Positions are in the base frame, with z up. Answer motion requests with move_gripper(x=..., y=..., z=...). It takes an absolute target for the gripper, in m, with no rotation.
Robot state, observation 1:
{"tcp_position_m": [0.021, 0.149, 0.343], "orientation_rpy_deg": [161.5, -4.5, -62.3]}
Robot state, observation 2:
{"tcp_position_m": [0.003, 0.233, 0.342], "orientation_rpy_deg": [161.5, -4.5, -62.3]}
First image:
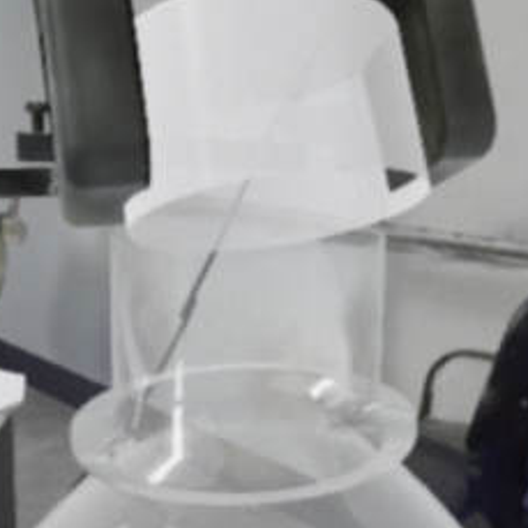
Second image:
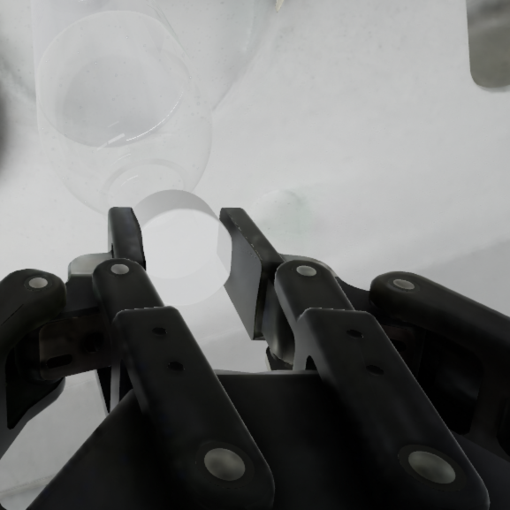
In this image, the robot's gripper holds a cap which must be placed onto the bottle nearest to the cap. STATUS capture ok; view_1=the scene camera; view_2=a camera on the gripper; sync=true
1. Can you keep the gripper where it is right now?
move_gripper(x=0.003, y=0.233, z=0.342)
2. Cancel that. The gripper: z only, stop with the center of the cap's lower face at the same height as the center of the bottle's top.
move_gripper(x=0.003, y=0.233, z=0.323)
